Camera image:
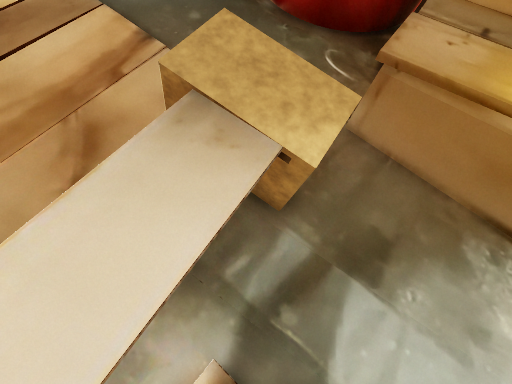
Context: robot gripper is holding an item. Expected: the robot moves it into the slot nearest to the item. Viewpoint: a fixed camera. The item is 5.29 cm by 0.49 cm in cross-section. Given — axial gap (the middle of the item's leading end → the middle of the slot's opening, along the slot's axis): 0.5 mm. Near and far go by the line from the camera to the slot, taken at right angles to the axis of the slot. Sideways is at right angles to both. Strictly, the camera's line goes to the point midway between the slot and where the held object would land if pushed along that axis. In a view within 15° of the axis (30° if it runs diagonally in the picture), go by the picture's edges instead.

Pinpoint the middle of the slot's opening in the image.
[245, 131]

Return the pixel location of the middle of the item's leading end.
[236, 120]

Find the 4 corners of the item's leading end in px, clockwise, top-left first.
[192, 88], [284, 145], [281, 151], [192, 96]

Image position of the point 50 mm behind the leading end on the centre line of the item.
[169, 189]

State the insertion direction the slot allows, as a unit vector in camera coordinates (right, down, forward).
[0.54, -0.73, 0.42]

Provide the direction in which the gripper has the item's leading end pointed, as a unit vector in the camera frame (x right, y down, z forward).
[0.49, -0.68, 0.54]

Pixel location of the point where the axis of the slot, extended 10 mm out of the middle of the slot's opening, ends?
[234, 144]

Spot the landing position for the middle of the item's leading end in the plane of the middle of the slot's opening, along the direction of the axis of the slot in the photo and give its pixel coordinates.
[237, 119]

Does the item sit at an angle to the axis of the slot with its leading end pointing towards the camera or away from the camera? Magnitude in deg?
away, 8°

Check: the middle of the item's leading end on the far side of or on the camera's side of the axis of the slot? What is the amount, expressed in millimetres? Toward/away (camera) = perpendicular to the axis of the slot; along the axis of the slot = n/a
camera's side, 2.5 mm
